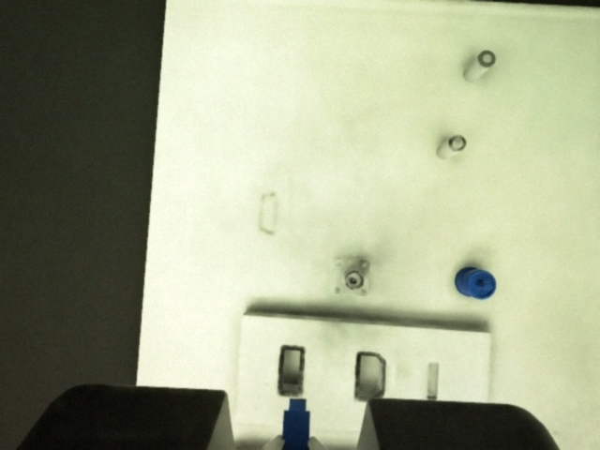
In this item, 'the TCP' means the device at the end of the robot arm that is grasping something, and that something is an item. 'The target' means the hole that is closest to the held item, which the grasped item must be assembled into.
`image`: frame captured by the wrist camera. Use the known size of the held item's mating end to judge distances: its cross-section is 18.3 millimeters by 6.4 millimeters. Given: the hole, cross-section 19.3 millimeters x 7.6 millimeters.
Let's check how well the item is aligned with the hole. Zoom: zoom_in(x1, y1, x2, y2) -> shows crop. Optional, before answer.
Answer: zoom_in(200, 290, 360, 450)
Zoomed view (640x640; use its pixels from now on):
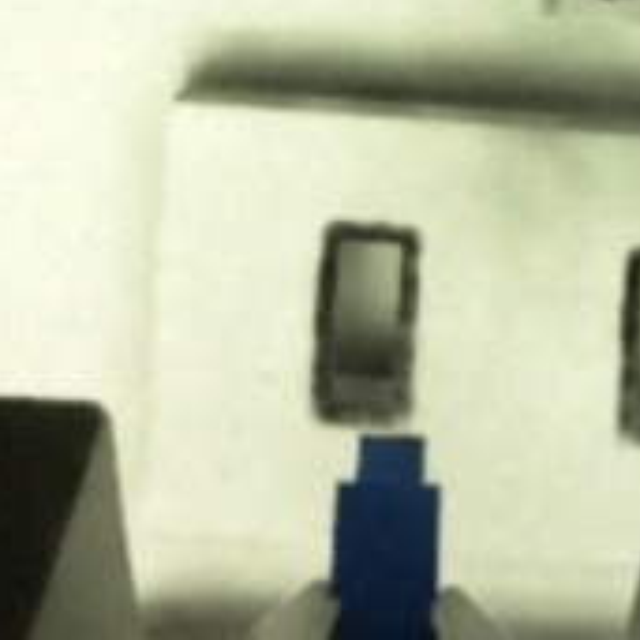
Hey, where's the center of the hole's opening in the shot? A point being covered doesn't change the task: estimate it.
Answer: (365, 324)
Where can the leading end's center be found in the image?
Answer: (391, 524)
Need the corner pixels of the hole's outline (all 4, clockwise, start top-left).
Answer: (338, 239), (403, 243), (392, 410), (326, 405)
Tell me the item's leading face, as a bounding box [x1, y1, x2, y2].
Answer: [357, 434, 425, 614]
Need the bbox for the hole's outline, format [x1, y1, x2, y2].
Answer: [326, 239, 403, 410]
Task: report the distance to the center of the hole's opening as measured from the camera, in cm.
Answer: 20.1 cm
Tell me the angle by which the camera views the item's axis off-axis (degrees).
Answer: 30.8°
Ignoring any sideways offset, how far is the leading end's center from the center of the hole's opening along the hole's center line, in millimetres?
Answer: 29.7 mm
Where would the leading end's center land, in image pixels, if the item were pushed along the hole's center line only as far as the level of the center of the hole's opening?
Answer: (398, 409)
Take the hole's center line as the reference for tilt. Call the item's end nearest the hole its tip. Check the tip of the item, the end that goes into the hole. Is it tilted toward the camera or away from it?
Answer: Toward the camera
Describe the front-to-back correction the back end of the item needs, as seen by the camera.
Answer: Leaning toward the camera
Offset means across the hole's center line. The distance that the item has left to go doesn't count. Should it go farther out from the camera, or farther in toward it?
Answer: Farther in toward the camera, 9.3 mm.
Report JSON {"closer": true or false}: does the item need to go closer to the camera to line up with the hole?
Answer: {"closer": true}
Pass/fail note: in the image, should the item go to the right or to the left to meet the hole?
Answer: To the left
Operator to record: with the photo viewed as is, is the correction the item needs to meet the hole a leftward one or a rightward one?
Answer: Leftward
